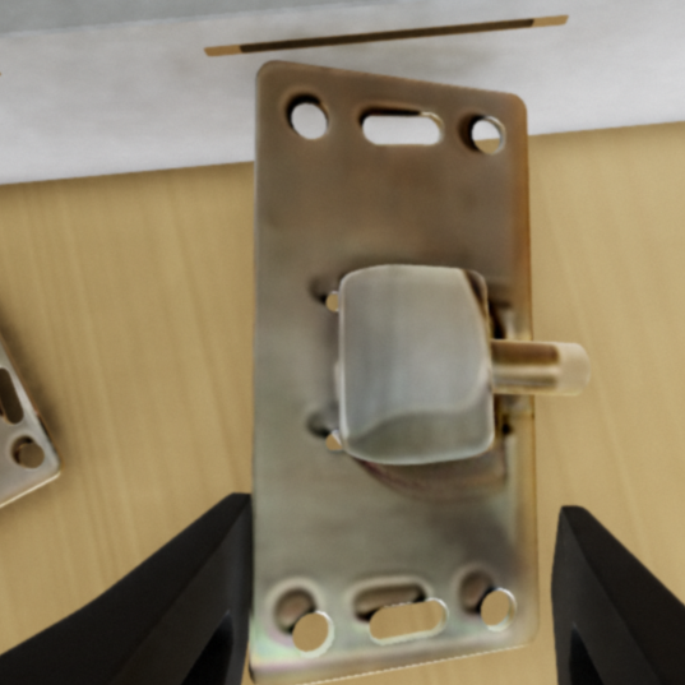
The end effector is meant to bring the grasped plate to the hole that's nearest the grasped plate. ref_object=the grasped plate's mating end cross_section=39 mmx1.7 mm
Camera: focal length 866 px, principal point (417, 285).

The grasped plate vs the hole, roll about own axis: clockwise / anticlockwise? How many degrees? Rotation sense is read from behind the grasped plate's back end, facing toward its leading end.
22° clockwise
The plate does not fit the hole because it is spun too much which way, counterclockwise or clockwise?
clockwise
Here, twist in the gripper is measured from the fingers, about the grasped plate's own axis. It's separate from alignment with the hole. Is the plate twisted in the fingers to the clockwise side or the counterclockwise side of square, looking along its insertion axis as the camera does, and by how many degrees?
the clockwise side, 23 degrees
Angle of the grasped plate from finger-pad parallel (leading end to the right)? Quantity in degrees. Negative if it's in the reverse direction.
-3
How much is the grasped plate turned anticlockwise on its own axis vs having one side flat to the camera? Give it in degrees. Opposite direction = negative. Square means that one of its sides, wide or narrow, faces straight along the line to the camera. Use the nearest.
-22
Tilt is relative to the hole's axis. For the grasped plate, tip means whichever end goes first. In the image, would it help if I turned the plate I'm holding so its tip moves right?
No
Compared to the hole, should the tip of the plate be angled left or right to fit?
Left.
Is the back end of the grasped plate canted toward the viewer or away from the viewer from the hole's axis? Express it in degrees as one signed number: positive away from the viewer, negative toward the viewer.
1
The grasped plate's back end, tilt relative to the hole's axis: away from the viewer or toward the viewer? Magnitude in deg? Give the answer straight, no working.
1° away
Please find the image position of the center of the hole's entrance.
(387, 35)
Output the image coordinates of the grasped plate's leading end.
(397, 75)
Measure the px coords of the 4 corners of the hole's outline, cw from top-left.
(238, 45), (534, 18), (531, 26), (242, 52)
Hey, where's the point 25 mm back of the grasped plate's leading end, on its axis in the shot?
(399, 259)
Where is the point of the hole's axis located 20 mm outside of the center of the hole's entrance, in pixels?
(401, 179)
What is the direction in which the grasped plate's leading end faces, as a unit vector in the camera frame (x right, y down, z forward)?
[-0.01, -1.00, 0.09]
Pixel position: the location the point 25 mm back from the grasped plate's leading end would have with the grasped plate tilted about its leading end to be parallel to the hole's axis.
(415, 258)
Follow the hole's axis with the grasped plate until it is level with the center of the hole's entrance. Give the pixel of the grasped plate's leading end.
(393, 35)
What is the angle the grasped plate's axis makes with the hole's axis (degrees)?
5
